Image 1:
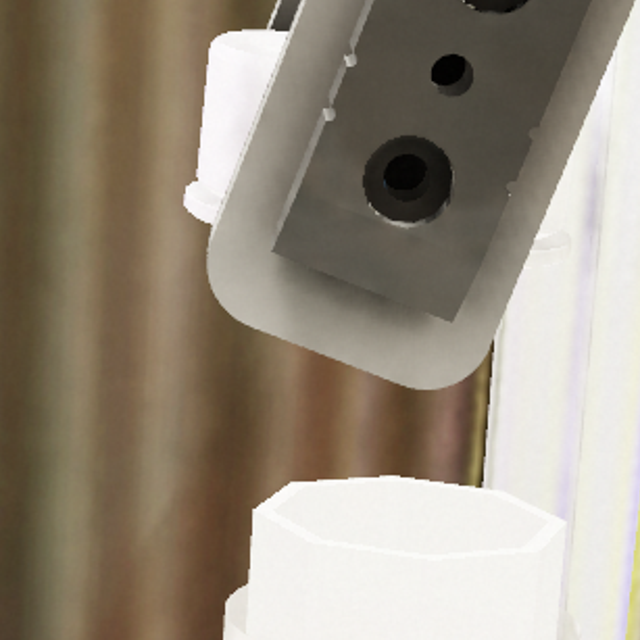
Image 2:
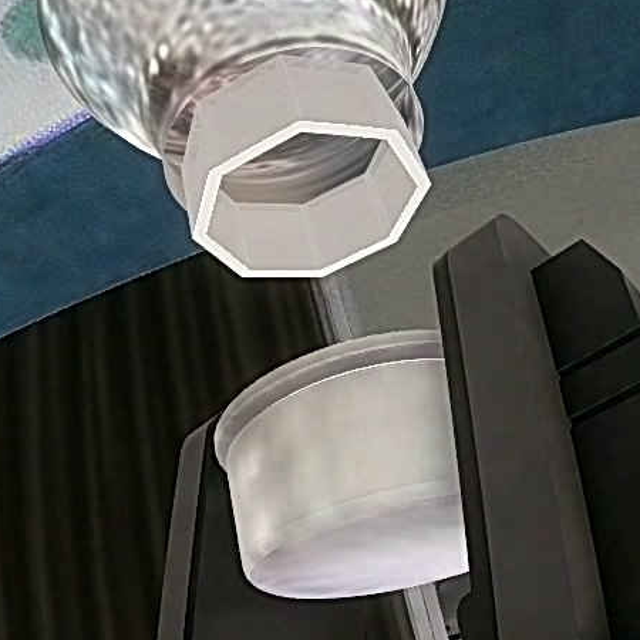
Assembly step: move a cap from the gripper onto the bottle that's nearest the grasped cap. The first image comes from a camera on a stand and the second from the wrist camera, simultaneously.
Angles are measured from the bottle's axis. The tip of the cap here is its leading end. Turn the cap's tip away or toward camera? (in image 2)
toward

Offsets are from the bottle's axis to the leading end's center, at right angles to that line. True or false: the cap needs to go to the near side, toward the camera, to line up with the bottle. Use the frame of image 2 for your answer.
True

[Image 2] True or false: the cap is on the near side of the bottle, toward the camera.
False

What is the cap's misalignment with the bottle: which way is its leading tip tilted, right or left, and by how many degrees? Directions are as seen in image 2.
Right, 2.6 degrees
